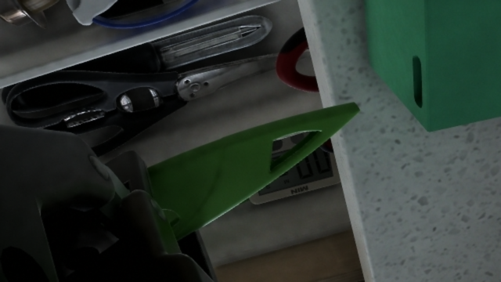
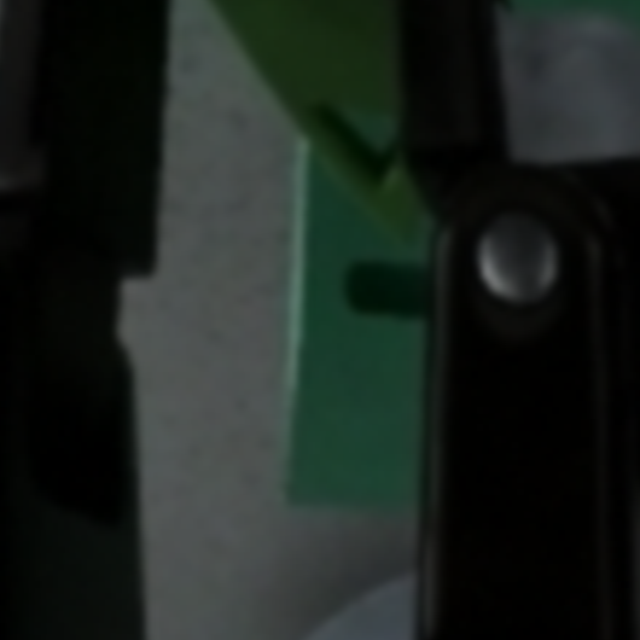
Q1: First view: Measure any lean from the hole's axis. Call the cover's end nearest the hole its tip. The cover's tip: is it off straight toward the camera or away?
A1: Toward, by 2.9°.
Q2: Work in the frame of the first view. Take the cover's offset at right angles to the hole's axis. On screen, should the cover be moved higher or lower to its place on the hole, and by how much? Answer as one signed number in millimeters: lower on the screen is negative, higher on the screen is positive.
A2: +3.2 mm
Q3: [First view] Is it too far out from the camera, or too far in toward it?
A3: Too far in toward the camera, 2.1 mm.
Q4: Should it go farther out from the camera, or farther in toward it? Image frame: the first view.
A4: Farther out from the camera, 2.1 mm.
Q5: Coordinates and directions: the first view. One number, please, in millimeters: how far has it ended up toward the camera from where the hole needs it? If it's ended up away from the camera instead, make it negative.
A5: +2.1 mm
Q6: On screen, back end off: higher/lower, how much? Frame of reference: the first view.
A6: Lower, 13.8°
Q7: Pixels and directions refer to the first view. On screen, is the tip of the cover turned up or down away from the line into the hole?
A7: up
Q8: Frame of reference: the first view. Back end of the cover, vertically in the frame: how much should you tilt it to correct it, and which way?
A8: 13.8°, up
